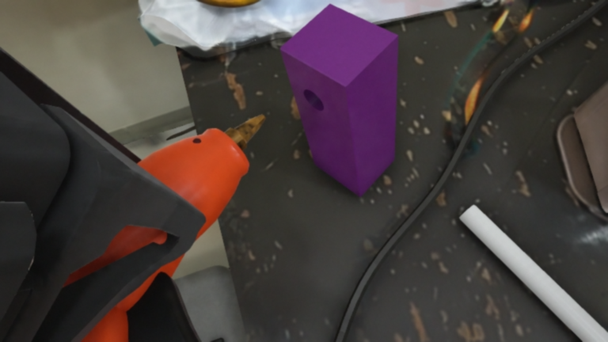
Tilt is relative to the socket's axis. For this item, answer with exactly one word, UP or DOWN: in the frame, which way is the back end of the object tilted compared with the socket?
UP
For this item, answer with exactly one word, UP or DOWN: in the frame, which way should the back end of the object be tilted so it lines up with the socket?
DOWN
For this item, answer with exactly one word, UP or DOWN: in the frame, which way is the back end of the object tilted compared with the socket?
UP
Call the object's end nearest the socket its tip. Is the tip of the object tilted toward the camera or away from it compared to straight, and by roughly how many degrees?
Away from the camera, 6°
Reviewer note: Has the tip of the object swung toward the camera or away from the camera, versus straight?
The tip has swung 6° away from the camera.
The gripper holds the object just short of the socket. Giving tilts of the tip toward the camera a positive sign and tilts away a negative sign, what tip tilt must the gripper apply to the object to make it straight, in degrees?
+6°
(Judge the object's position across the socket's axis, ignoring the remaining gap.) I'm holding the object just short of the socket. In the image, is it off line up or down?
up
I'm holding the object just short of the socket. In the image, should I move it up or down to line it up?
down
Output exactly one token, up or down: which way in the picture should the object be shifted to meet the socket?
down
